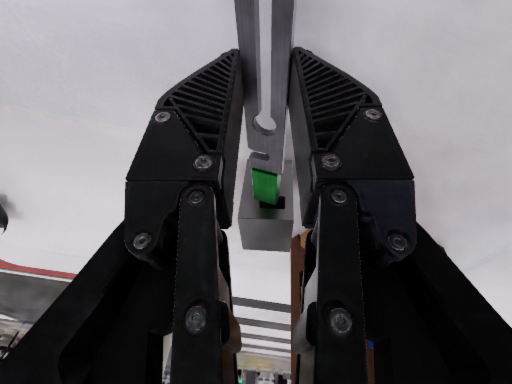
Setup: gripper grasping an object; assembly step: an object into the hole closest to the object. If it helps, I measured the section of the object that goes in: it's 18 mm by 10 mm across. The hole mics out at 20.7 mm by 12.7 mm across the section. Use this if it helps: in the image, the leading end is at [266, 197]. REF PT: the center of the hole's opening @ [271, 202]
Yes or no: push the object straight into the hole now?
No. Swing the object's back end 7° farther from the camera, pivoting on its leading end. Turn it 16° counterclockwise, as seen from its back end. Shift the object 4 mm right and 2 mm closer to the camera. Then push it straight in.

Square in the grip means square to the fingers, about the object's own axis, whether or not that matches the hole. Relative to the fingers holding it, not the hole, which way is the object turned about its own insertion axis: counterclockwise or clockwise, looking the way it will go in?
Clockwise

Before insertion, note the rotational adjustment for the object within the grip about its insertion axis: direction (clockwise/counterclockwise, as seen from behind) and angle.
Counterclockwise, 19°
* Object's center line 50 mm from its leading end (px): [266, 151]
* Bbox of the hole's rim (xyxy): [257, 195, 285, 209]
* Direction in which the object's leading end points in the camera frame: [0.04, 0.57, 0.82]
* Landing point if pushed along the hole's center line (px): [266, 200]
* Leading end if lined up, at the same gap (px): [271, 199]
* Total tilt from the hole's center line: 7°
